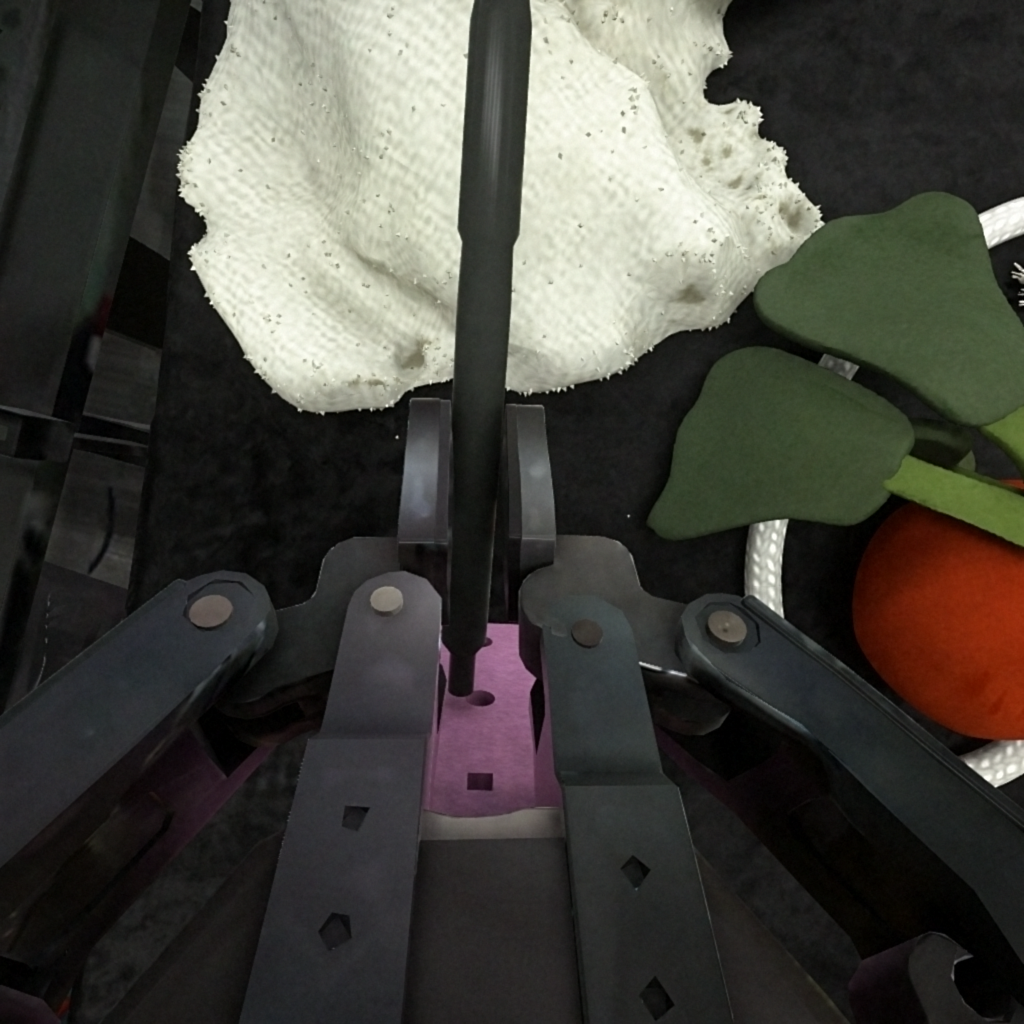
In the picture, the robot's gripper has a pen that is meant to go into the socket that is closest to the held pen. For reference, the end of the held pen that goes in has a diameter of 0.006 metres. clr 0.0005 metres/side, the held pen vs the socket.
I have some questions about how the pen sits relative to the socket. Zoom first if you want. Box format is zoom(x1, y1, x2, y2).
zoom(330, 520, 560, 750)
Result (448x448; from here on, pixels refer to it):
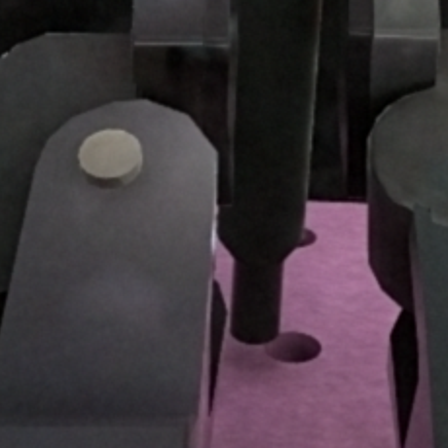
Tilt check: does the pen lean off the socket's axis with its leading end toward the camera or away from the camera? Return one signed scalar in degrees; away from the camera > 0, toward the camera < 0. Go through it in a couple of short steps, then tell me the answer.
Leading end at [254, 329]
30 mm back along its center line: [268, 98]
If it were straight, that would be at [267, 87]
The difference has a component of 9.0 px toward the camera
At about 3.15 px/mm, that's 9.0 / 3.15 = 2.9 mm
Its back end leans asin(2.9 / 30) = 6° that way, so its leading end points away from the camera
=> 6
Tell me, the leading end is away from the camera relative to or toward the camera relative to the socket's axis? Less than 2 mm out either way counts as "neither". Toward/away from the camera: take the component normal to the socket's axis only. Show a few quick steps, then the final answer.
Leading end at [254, 329], socket at [292, 347]
Gap along the axis ≈ 4.1 mm
Pushed straight in, it lands at [252, 360]
Its miss has a component of 14.8 px toward the camera
Scale that way ≈ 4.59 px/mm
Offset = 14.8 / 4.59 = 3.2 mm
=> Toward
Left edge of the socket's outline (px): [263, 345]
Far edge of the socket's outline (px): [293, 331]
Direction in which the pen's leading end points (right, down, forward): [-0.08, 0.93, 0.35]
